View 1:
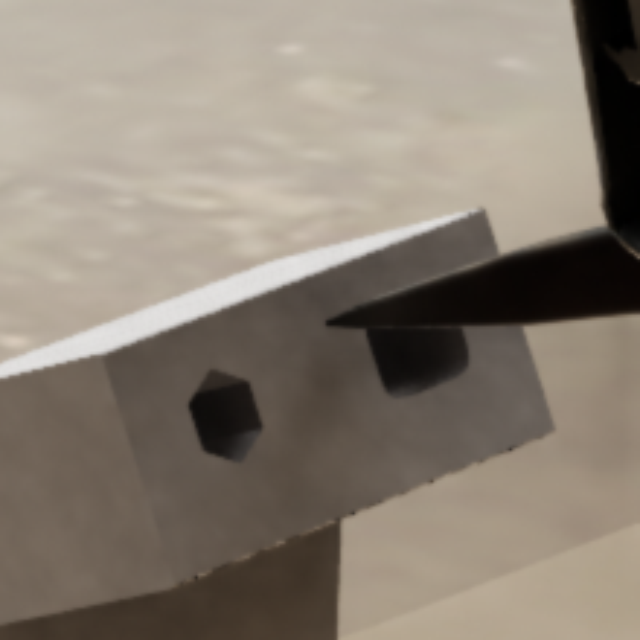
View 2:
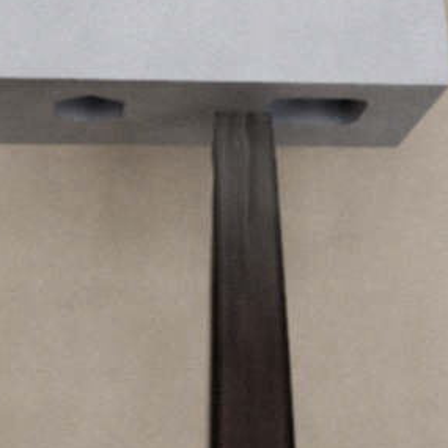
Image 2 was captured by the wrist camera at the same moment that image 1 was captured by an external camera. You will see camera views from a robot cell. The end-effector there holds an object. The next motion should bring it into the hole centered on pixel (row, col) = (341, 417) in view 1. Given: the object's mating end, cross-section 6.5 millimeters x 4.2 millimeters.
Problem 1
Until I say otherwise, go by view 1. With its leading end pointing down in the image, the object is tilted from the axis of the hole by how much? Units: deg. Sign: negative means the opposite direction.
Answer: -3
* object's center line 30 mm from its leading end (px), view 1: (615, 269)

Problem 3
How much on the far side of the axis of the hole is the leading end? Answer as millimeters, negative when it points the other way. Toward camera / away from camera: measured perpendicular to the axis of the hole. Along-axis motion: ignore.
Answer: -8

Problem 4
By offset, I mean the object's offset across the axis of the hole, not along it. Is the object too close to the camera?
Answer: Yes.
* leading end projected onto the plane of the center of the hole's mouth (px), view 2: (242, 96)
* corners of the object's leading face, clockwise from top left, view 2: (214, 110), (272, 111), (270, 115), (213, 113)
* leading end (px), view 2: (242, 112)
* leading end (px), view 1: (349, 314)
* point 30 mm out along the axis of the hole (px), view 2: (333, 430)
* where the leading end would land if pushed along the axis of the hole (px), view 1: (335, 317)

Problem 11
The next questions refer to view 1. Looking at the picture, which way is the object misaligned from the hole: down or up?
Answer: Up
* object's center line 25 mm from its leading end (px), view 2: (248, 388)
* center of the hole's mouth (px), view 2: (312, 112)

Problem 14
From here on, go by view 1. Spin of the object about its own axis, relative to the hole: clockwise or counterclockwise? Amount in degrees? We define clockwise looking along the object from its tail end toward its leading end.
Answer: counterclockwise, 1 degree
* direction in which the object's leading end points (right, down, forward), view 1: [-0.59, 0.10, 0.80]
